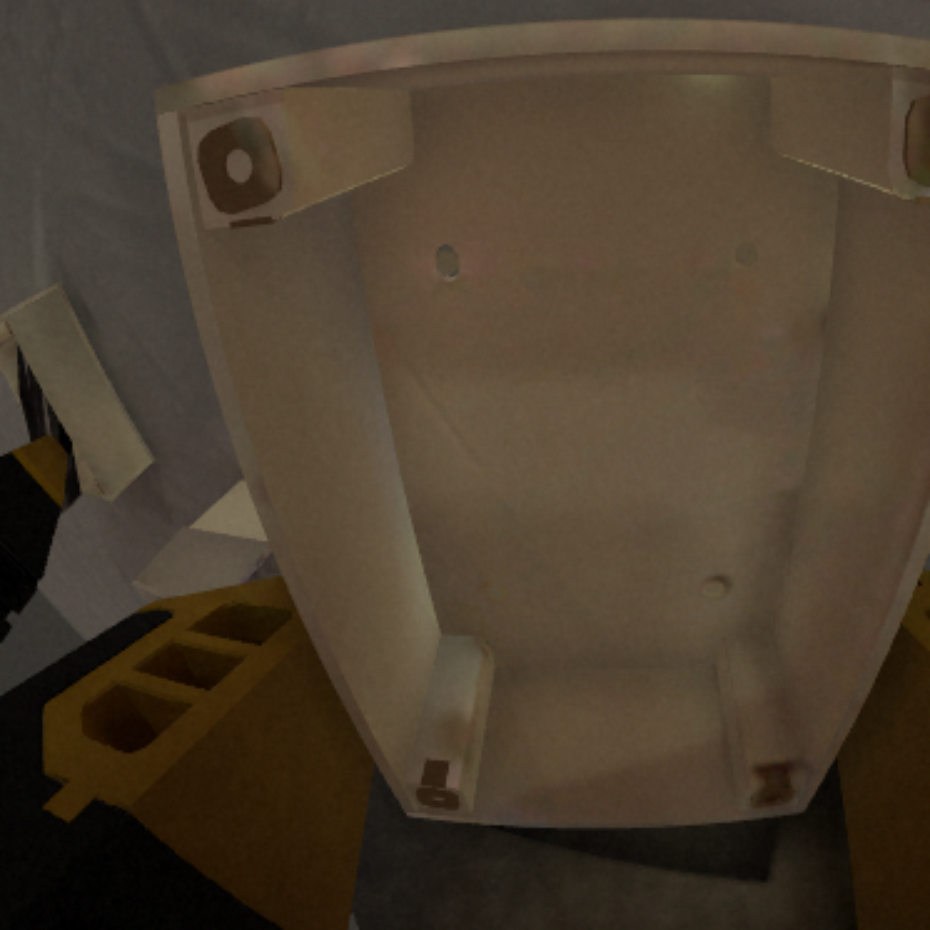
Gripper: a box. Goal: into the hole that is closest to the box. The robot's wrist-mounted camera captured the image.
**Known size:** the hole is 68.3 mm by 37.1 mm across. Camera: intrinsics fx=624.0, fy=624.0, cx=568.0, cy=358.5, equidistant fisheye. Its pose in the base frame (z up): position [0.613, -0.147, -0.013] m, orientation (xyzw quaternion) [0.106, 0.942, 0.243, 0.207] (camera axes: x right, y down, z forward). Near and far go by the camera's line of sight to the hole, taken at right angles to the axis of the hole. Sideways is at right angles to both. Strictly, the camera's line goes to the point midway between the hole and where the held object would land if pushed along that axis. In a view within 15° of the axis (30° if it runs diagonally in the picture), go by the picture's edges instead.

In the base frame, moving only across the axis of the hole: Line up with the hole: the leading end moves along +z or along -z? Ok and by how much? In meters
0.000 m

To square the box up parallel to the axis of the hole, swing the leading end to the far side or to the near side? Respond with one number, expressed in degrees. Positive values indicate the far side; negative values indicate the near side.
-7

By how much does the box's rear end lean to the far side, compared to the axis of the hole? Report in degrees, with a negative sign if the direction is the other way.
-7

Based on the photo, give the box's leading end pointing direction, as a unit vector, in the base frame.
[0.25, 0.97, 0.07]

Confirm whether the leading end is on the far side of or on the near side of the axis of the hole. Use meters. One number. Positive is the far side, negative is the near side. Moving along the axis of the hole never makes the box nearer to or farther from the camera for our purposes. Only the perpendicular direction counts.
-0.001

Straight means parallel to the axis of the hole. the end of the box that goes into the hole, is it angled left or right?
left

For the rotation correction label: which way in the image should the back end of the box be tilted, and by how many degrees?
Left, 13°

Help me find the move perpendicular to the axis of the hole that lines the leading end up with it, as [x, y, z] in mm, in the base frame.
[1.7, 0.0, 0.5]

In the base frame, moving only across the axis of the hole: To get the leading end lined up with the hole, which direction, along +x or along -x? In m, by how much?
+x, 0.002 m

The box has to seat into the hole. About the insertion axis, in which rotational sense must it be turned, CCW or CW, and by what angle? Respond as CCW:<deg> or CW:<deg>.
CW:18

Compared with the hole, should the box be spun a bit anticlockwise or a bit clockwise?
clockwise
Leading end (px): (605, 741)
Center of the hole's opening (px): (615, 772)
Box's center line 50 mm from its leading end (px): (603, 557)
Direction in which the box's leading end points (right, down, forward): [0.05, 0.89, 0.45]
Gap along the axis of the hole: 0.014 m
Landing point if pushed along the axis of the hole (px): (623, 771)
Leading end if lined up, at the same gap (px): (596, 742)
